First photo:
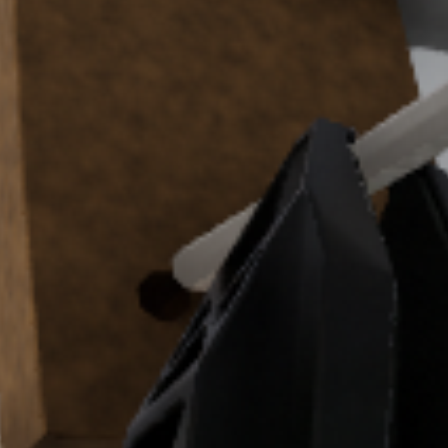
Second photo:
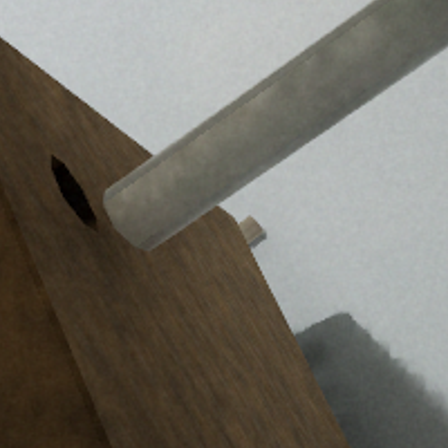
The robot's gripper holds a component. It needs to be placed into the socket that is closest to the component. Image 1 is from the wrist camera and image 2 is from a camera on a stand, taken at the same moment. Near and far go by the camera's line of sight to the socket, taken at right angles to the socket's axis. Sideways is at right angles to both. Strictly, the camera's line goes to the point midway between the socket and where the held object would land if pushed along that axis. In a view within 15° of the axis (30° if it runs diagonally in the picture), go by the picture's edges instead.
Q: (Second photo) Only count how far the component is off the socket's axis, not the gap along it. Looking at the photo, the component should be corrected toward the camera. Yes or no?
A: Yes

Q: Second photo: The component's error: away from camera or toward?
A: Away from the camera.

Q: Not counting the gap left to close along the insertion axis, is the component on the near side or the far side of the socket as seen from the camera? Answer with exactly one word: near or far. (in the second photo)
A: far

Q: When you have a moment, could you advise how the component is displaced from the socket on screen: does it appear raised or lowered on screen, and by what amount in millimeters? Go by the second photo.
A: Lowered, 4.8 mm

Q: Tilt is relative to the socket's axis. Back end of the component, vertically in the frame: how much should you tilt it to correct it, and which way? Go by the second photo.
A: 6°, down

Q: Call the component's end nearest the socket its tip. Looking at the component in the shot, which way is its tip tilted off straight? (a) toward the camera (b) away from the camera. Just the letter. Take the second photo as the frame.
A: b

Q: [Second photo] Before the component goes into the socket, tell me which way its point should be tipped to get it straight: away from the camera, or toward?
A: Toward

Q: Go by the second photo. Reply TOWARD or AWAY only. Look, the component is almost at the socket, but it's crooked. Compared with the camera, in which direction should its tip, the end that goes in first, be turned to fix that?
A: TOWARD
